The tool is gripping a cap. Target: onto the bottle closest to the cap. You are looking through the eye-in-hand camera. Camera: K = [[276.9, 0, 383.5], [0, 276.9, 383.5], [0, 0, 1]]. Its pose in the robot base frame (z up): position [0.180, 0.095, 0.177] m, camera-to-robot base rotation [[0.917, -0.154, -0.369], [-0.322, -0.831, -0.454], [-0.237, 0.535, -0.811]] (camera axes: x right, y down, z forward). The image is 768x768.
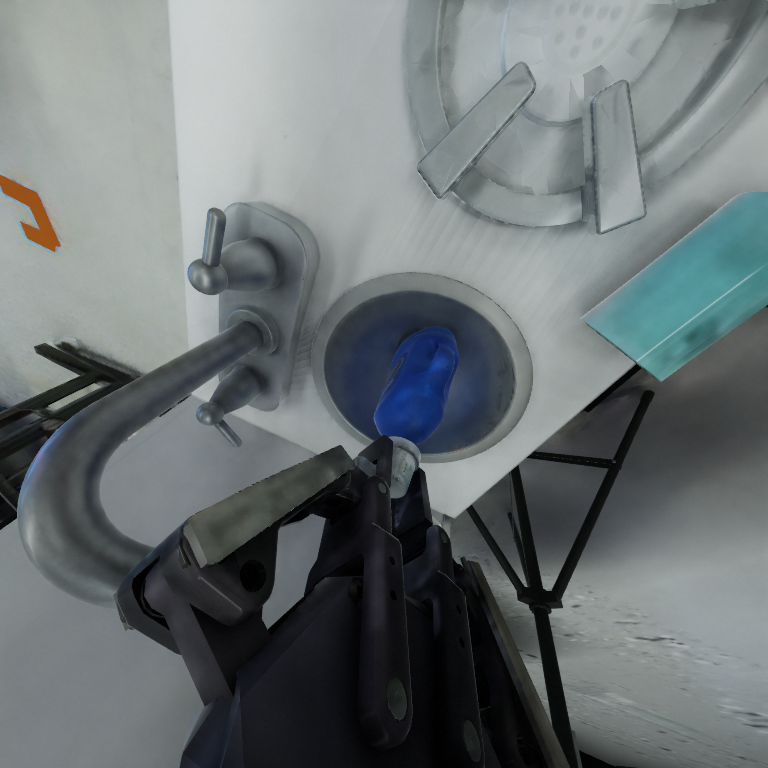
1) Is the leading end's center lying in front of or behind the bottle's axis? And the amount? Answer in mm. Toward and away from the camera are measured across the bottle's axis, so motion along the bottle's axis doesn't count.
behind, 2.9 mm
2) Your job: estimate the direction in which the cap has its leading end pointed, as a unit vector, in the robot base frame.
[0.05, 0.01, -1.00]
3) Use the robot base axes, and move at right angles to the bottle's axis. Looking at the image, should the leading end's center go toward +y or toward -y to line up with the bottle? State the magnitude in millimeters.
+y, 2.2 mm
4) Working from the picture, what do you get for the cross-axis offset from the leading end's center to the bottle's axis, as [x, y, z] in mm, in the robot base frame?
[1.9, 2.2, 0.0]
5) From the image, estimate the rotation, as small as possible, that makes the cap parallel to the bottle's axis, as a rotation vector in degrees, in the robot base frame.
[-1, 3, 0]
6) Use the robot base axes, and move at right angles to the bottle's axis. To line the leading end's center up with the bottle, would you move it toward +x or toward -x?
+x
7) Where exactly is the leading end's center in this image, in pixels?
(399, 451)
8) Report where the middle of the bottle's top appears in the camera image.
(405, 434)
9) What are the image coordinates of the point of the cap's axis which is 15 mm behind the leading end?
(392, 472)
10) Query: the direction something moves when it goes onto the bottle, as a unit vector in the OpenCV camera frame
[0.24, -0.54, 0.81]
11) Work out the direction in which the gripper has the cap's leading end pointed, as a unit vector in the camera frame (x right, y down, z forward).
[0.28, -0.55, 0.79]
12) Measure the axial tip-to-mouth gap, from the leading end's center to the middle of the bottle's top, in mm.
12.4 mm
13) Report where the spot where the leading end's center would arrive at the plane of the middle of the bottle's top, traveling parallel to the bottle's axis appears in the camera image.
(403, 437)
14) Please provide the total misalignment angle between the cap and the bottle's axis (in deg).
3 degrees
